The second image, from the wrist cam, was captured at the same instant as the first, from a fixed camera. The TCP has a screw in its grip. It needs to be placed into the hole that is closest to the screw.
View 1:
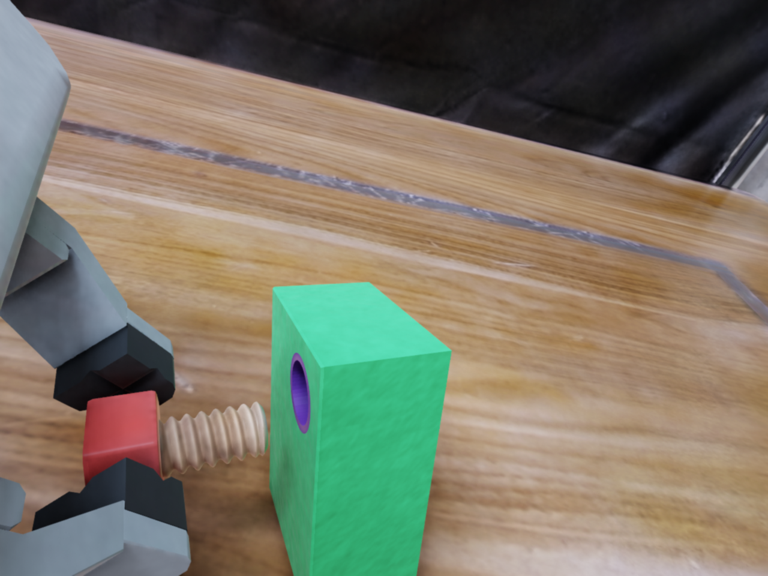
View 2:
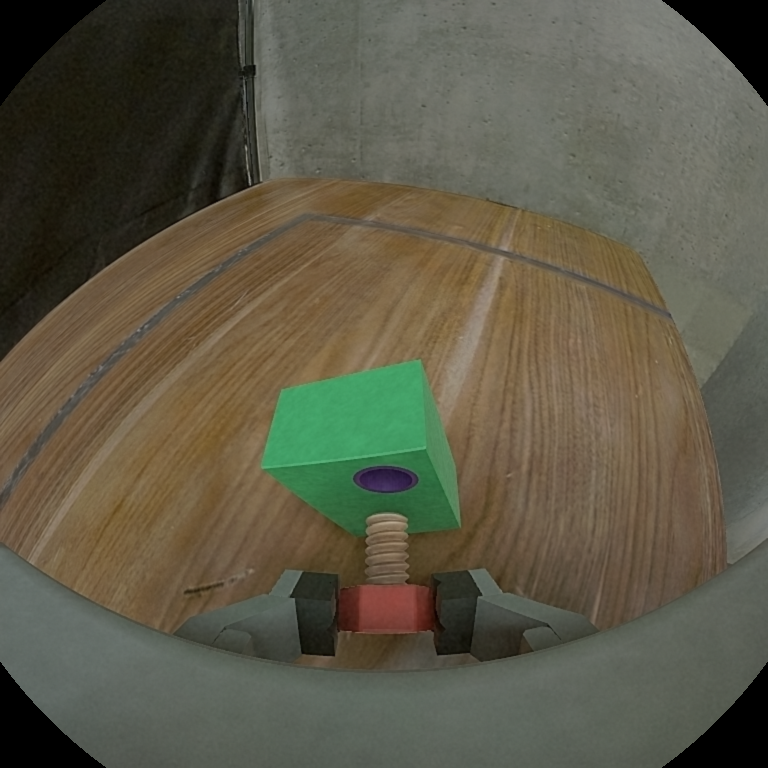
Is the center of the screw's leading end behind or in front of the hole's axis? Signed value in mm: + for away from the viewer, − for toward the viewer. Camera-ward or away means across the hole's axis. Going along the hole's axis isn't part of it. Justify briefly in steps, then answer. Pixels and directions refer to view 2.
View 2: leading end at (386, 517), hole at (385, 480)
View 1: leading end at (263, 427), hole at (299, 392)
Let g be the gap along the axis, d the offset away from view 2's camera, and s the offset to the right in view 2
s ≈ 0.5 mm
In view 2 it looks 11.0 mm out along the axis: 0.91 g + 0.42 d = 11.0
In view 1 it looks 6.7 mm across the axis (down is positive): 0.62 d + 0.78 s = 6.7
Solving: g = 7.4 mm, d = 10.2 mm
Answer: 10.2
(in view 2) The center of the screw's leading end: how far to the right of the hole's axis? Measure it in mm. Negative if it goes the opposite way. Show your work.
Leading end at (386, 517), hole at (385, 480)
Gap along the axis ≈ 7.4 mm
Pushed straight in, it lands at (387, 494)
Its miss has a component of 1.9 px to the right
Scale that way ≈ 3.47 px/mm
Offset = 1.9 / 3.47 = 0.5 mm
Answer: 0.5
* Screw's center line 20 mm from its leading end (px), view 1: (168, 446)
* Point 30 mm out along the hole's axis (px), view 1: (151, 414)
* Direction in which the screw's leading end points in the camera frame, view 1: [0.90, -0.07, 0.44]
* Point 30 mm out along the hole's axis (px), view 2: (383, 589)
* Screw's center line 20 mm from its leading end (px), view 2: (387, 584)
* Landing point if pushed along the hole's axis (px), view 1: (295, 422)
